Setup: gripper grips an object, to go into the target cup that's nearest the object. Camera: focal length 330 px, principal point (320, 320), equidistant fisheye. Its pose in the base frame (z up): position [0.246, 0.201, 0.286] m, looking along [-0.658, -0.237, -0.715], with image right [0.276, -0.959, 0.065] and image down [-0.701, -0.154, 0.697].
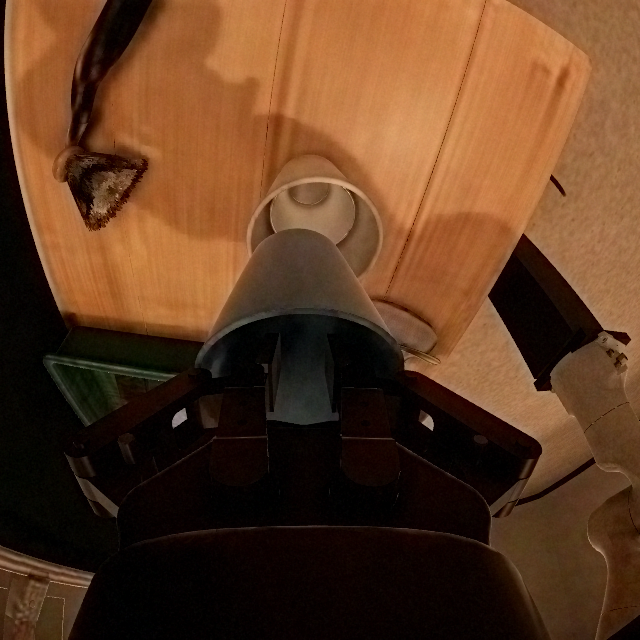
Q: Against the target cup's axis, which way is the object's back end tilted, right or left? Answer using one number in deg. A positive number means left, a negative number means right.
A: -0.1
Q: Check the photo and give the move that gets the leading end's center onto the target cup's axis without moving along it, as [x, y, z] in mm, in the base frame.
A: [-3.3, -13.8, 0.0]
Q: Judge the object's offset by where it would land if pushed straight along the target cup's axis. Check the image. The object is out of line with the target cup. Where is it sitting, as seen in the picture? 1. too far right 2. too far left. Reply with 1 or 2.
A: 2
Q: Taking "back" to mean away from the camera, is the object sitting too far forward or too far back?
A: too far forward
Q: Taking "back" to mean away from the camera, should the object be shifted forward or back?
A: back
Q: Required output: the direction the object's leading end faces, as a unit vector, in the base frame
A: [0.01, 0.00, -1.00]
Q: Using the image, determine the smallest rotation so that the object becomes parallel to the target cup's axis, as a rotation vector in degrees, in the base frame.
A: [0, 0, 0]
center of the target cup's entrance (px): (315, 244)
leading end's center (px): (296, 266)
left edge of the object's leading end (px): (251, 269)
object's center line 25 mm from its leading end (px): (297, 295)
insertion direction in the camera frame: [-0.06, -0.70, 0.71]
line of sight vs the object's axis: 35.4 degrees
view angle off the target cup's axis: 31.3 degrees
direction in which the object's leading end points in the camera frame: [-0.07, -0.70, 0.71]
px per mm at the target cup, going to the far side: 1.3
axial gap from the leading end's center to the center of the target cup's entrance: 34.4 mm
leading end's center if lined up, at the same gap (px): (318, 275)
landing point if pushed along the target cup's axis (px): (296, 236)
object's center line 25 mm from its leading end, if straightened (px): (296, 294)
